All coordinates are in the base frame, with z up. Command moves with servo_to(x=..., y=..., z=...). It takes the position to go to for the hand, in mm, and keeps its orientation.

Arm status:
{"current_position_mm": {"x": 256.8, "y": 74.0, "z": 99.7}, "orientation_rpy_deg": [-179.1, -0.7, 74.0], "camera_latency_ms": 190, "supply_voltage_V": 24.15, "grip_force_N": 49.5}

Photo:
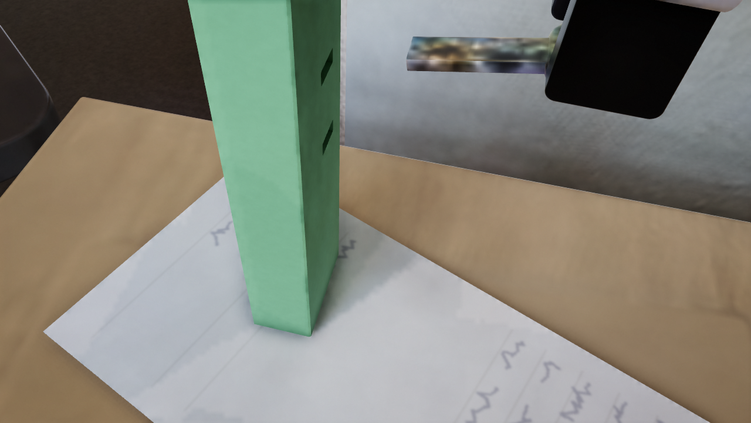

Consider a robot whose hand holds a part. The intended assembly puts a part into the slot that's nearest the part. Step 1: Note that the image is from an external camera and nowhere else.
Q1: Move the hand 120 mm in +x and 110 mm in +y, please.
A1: servo_to(x=376.8, y=184.0, z=99.7)
